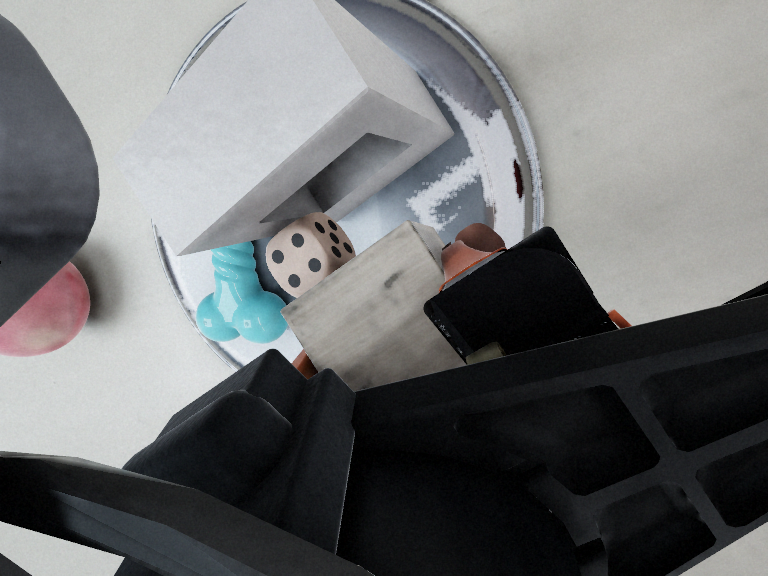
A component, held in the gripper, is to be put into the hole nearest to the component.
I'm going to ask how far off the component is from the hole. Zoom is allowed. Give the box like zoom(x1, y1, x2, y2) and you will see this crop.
zoom(0, 50, 450, 500)
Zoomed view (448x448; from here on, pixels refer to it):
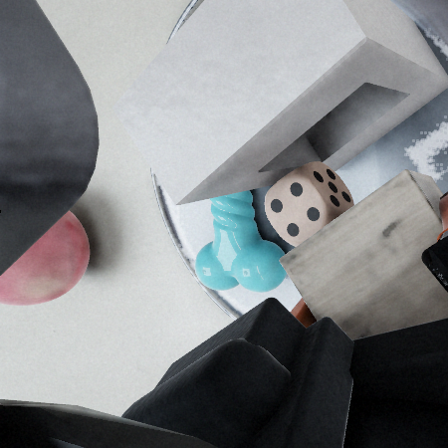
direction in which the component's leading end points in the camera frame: [-0.54, -0.84, 0.06]
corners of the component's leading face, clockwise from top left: (277, 259), (406, 167), (430, 175), (334, 242)
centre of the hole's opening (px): (339, 130)
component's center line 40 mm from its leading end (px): (427, 311)

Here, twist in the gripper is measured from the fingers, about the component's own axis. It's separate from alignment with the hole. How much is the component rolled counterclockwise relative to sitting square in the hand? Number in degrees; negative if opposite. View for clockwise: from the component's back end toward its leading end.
-2.3

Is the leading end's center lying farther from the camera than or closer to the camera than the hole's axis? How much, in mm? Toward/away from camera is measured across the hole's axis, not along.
closer, 18.5 mm

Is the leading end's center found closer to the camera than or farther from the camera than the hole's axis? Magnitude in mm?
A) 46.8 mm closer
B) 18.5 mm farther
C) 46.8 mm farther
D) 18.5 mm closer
D
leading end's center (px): (362, 212)

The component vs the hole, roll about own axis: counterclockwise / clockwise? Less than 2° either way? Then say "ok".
clockwise

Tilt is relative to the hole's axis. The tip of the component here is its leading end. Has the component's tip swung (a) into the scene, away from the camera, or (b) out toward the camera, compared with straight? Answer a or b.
a

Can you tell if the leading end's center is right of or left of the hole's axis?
left

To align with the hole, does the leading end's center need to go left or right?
right

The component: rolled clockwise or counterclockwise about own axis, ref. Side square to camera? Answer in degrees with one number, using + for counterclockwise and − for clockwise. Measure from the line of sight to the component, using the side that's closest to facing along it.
15.5
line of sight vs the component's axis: 82.6°
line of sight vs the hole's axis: 76.5°
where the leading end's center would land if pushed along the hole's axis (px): (311, 132)
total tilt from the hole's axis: 4.4°
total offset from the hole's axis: 20.5 mm
